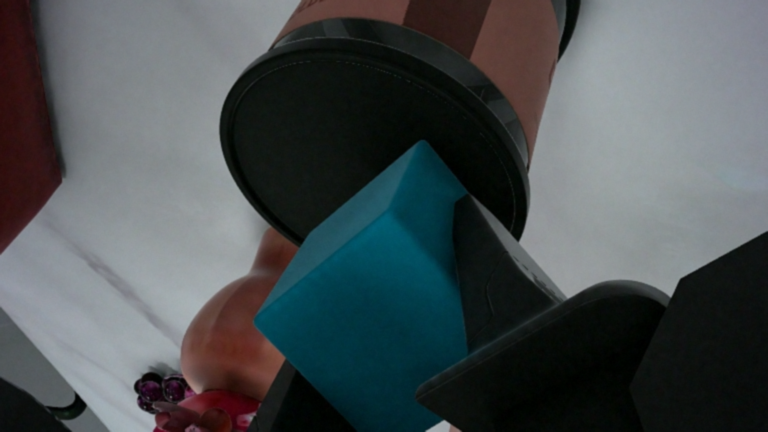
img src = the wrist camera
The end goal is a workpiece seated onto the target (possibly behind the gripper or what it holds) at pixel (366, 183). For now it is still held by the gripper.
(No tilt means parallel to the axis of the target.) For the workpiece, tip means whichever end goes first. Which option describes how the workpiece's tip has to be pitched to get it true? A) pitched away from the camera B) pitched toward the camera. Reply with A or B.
B
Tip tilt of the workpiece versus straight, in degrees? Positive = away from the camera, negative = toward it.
+24°
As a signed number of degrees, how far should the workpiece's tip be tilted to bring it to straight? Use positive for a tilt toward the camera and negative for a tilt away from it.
+24°
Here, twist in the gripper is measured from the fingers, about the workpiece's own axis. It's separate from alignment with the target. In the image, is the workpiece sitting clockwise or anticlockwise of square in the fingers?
clockwise
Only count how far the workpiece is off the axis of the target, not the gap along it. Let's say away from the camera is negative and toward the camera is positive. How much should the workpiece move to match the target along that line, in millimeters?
-4.8 mm
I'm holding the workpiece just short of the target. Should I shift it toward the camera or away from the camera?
I should shift it away from the camera.
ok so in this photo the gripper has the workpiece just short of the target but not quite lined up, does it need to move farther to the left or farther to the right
farther to the left
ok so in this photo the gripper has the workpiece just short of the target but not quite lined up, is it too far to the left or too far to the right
too far to the right
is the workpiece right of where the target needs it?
yes
